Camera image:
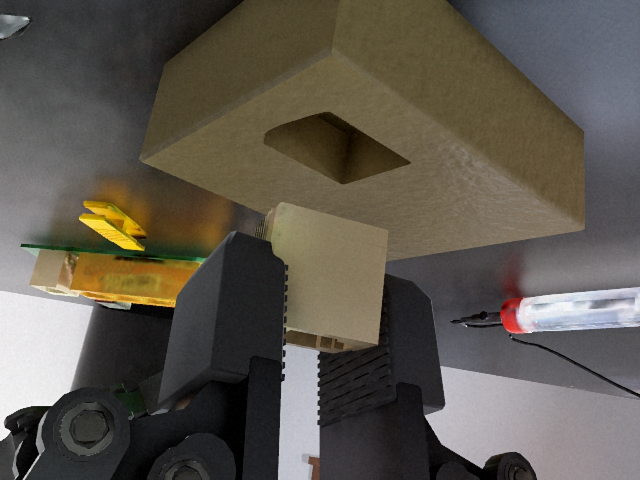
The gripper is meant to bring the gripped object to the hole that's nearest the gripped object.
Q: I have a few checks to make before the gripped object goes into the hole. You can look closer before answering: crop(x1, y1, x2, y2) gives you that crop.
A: crop(130, 20, 510, 400)
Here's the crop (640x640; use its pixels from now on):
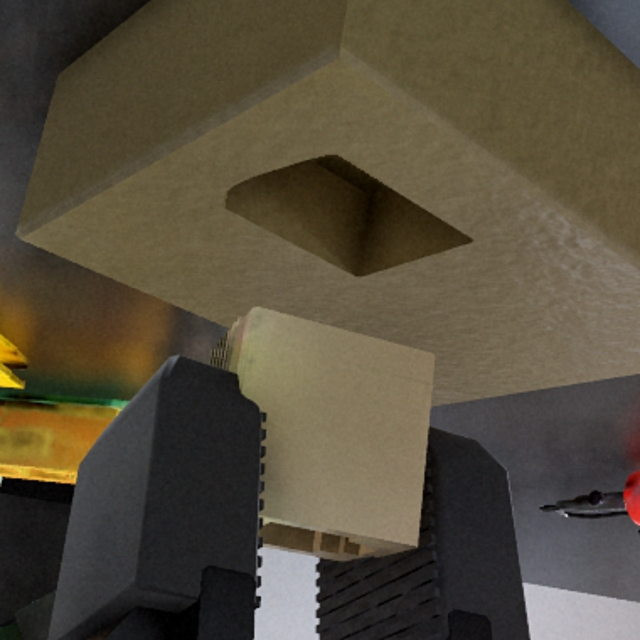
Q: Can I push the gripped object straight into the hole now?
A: No. Twist the gripped object 21° clockwise, as seen from its rear end. Then guide it straight in.
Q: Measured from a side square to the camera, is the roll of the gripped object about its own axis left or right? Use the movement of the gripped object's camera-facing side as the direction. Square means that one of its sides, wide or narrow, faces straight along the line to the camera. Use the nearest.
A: Right
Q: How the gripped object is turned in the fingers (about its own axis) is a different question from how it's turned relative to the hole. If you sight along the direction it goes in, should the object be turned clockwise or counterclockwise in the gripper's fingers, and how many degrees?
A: Clockwise, 9 degrees
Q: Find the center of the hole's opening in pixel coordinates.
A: [341, 220]
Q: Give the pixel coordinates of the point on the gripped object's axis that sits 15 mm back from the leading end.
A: [292, 528]
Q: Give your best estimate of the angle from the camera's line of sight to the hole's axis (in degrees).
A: 63°
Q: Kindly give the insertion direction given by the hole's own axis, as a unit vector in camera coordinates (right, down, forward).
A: [0.14, -0.94, 0.31]
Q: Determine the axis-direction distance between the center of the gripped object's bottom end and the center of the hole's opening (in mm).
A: 13 mm
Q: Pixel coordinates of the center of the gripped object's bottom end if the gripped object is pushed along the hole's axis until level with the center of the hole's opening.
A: [336, 219]
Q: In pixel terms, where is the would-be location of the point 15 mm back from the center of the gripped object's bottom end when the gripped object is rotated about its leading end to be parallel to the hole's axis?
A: [290, 528]
